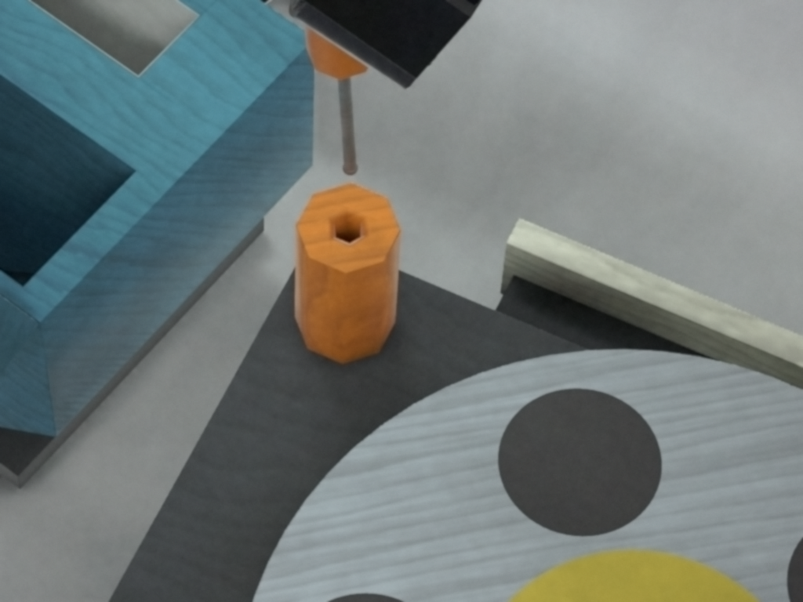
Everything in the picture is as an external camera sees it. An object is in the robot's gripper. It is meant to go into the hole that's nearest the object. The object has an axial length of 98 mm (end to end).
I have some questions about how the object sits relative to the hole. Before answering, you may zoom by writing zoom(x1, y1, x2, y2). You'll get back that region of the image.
zoom(270, 100, 470, 300)
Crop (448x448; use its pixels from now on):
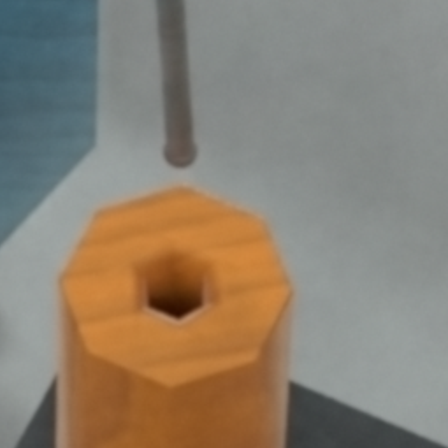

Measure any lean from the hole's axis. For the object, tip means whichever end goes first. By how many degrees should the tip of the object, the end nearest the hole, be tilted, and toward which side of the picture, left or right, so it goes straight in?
3° to the left

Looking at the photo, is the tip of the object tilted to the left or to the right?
To the right.

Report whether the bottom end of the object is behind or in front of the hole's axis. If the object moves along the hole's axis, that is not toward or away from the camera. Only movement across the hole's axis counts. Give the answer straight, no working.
behind

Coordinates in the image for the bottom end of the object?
x=181, y=160

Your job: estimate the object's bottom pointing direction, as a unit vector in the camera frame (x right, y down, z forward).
[0.02, 0.49, 0.87]

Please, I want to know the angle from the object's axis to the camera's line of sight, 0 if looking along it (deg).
32

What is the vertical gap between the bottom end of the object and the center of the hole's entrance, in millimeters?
8.4

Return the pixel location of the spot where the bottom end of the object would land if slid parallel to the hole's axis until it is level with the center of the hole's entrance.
x=179, y=203
